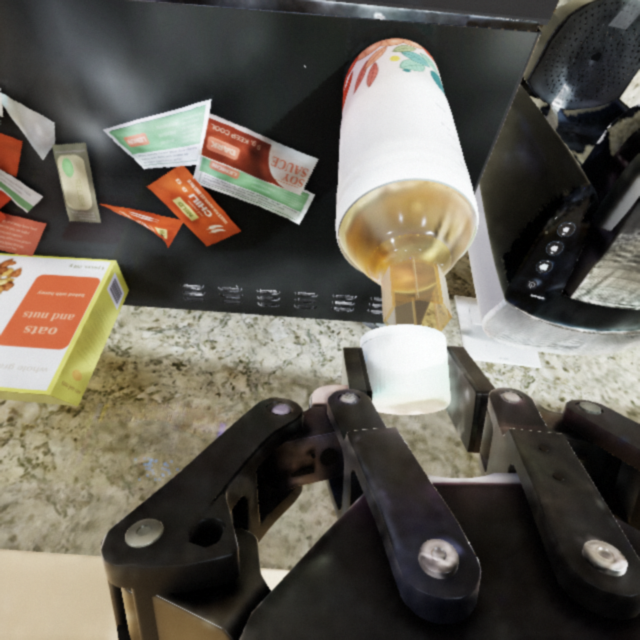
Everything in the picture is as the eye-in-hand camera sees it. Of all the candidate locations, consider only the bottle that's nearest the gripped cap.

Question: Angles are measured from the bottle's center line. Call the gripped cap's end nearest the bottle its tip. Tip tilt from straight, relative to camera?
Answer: 13° toward the camera.
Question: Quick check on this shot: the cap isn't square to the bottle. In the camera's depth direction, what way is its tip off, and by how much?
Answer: Toward the camera, 13°
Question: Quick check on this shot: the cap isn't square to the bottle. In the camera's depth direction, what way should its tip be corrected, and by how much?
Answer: Away from the camera, 13°
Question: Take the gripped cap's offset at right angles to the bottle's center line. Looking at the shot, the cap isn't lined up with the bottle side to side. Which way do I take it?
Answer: Right
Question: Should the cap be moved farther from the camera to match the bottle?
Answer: Yes
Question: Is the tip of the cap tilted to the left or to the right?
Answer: The tip is tilted to the right.
